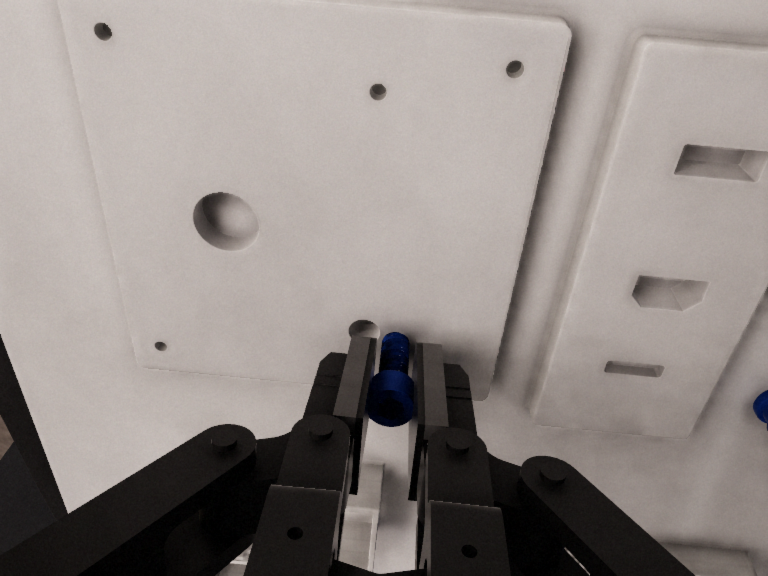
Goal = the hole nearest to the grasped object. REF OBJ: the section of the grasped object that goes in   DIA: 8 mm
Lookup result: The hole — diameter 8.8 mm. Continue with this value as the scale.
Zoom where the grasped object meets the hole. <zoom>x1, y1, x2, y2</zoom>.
<zoom>310, 300, 460, 450</zoom>
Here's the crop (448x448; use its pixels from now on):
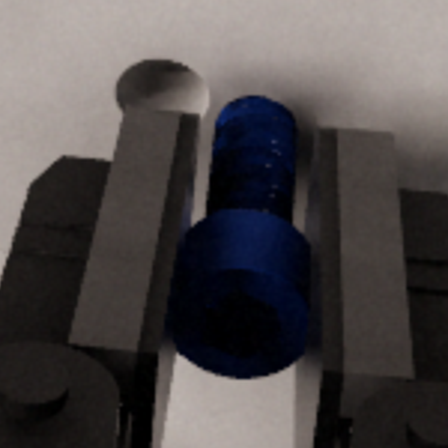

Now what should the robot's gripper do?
Tilt the grasped object's rear end 3.8° farther from the camera, pivoting on its leading end. Move the grasped object 9.4 mm left and 1.1 mm closer to the camera. Then slide it straight in.
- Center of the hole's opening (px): (162, 96)
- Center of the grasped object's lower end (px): (256, 126)
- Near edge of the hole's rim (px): (165, 60)
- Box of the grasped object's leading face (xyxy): [214, 92, 298, 159]
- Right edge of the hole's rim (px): (207, 101)
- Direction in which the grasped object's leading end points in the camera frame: [0.07, -0.52, 0.85]
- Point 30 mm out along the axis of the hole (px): (128, 322)
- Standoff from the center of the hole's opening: 1.5 mm
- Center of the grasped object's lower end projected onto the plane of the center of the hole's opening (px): (257, 116)
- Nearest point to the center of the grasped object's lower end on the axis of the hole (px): (160, 106)
